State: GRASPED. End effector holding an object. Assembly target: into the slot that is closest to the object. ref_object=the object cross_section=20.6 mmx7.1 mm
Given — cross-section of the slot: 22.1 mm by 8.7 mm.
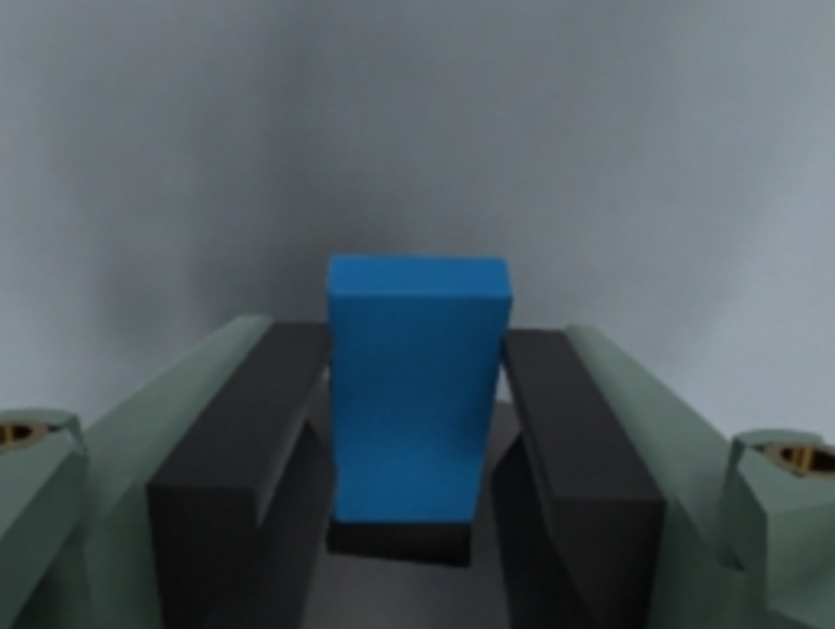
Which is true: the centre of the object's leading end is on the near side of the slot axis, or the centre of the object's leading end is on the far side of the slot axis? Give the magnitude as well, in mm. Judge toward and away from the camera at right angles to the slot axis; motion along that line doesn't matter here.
Far side, 3.7 mm

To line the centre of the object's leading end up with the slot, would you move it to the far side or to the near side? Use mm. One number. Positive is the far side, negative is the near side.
-3.7

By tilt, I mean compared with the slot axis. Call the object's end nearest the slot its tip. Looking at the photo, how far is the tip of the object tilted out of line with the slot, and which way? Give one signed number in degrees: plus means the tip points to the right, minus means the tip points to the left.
5.1°

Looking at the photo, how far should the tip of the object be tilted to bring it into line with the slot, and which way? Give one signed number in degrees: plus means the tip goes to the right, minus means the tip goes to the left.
-5.1°

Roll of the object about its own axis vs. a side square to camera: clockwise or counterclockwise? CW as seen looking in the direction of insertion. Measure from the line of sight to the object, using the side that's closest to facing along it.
Counterclockwise

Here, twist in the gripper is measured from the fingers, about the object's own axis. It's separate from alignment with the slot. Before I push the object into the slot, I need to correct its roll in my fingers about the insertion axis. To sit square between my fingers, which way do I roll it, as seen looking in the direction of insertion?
Clockwise

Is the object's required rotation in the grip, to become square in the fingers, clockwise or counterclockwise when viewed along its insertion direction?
Clockwise

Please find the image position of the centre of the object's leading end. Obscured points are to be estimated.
(403, 503)

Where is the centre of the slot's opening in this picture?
(398, 536)

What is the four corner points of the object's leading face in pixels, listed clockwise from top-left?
(335, 484), (469, 484), (473, 523), (334, 523)

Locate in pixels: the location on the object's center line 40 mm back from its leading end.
(418, 300)

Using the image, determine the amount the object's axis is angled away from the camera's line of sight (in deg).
35.7°

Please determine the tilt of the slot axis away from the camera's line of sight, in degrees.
33.9°

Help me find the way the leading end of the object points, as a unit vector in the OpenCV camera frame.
[-0.07, 0.60, 0.80]

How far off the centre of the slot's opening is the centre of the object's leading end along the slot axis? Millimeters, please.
3.5 mm

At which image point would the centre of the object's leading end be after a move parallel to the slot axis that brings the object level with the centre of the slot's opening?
(400, 516)

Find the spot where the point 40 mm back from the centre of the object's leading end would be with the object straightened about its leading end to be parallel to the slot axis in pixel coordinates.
(449, 303)

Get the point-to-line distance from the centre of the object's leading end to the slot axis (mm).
3.7 mm
